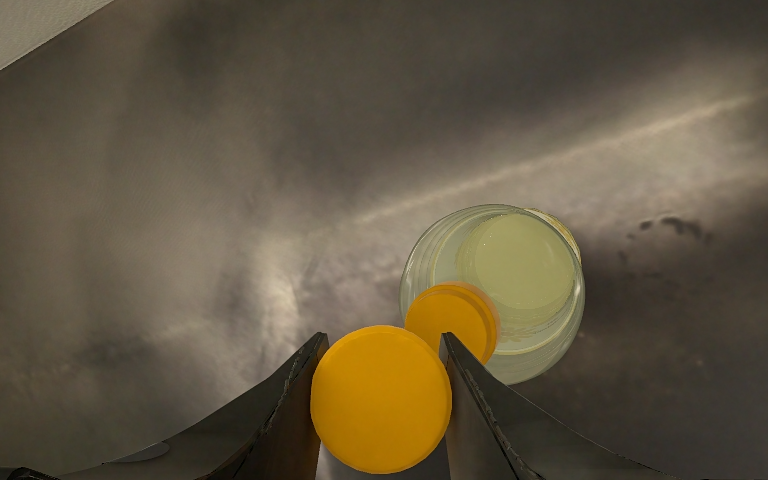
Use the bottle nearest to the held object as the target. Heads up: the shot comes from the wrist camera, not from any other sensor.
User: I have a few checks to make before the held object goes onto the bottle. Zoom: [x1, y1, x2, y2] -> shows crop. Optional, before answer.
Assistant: [250, 190, 540, 480]
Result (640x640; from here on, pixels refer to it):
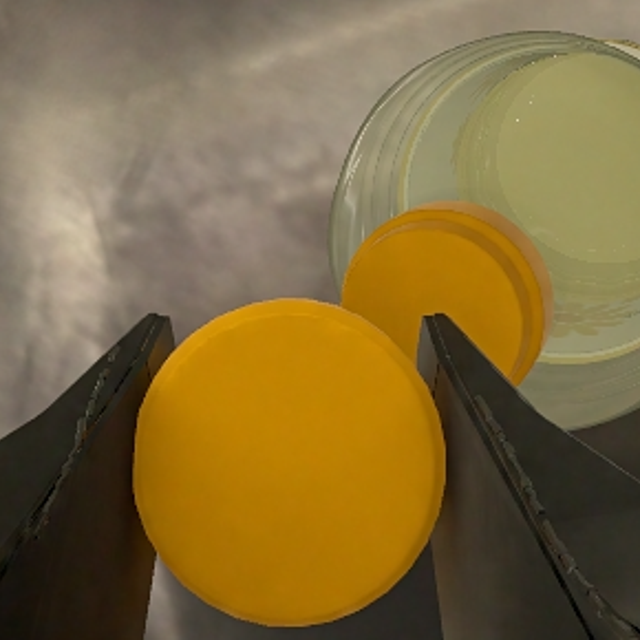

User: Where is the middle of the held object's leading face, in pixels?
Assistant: (292, 441)

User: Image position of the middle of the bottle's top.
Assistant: (428, 322)

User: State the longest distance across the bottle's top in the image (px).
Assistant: 194 px

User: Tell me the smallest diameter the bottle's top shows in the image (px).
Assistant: 177 px

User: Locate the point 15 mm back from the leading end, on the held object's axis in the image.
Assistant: (287, 462)

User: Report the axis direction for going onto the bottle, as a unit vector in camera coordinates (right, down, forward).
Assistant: [0.35, -0.05, 0.94]

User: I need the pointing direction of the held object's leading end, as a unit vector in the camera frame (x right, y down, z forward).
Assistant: [0.03, 0.15, 0.99]

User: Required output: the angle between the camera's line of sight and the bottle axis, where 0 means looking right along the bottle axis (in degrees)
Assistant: 19°

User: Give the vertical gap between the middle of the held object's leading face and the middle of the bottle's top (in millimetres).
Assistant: 36.1 mm

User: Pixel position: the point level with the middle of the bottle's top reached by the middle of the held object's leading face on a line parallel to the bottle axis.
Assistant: (379, 361)

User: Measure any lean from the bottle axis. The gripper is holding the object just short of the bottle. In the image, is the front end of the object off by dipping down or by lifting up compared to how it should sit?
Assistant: down

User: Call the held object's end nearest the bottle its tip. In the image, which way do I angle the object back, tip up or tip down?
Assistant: Tip up

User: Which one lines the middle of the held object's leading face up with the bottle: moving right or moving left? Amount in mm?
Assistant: right, 7.3 mm

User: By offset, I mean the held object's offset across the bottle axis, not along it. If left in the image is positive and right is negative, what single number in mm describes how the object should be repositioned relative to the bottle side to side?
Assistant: -7.3 mm

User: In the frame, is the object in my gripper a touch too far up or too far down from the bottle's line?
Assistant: down

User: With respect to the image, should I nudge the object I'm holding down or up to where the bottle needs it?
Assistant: up

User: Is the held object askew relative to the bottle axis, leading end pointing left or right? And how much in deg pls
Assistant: left, 18°
